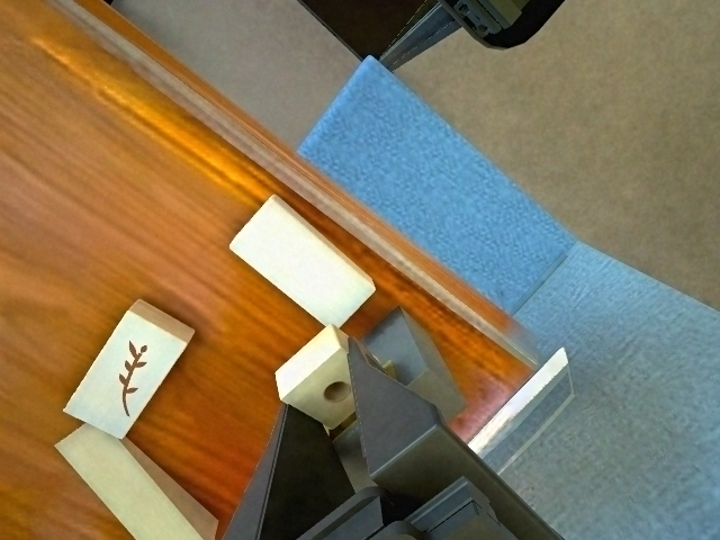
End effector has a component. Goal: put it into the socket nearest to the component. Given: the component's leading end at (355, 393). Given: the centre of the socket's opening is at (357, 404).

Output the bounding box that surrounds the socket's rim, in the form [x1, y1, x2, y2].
[328, 367, 390, 443]

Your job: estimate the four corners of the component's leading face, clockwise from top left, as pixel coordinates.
(324, 403), (378, 358), (390, 383), (332, 431)

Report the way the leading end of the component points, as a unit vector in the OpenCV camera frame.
[0.62, 0.56, 0.55]

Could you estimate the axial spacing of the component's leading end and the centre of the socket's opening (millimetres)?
3.5 mm

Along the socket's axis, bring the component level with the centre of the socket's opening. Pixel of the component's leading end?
(361, 399)

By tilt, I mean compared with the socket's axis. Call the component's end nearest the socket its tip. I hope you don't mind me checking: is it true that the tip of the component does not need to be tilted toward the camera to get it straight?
No

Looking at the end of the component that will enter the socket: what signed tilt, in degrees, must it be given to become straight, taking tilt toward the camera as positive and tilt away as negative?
16°

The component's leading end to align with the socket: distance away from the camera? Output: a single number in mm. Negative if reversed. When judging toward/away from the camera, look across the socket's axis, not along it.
0.0

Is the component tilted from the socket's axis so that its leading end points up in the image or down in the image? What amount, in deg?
up, 6°

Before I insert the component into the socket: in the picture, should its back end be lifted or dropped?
Lifted

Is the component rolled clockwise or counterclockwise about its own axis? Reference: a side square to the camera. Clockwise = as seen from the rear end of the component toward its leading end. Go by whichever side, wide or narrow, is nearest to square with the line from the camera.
clockwise

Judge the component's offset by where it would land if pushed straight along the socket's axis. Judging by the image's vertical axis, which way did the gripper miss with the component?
Up

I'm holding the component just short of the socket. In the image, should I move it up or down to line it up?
down

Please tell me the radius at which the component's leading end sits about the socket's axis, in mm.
2.6 mm
